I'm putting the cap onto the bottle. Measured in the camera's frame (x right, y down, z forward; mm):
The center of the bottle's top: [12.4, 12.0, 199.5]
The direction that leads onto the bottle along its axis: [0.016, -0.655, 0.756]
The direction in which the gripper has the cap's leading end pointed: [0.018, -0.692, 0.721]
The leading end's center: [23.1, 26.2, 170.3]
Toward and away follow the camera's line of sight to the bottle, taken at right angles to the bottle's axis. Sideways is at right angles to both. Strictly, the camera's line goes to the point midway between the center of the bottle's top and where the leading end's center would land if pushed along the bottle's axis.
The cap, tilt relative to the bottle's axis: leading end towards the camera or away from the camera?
Towards
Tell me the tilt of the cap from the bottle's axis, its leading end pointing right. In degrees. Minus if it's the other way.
0
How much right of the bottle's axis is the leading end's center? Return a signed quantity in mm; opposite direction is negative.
12
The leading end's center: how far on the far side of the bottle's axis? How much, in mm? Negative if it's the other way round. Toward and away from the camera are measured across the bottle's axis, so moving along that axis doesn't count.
-7
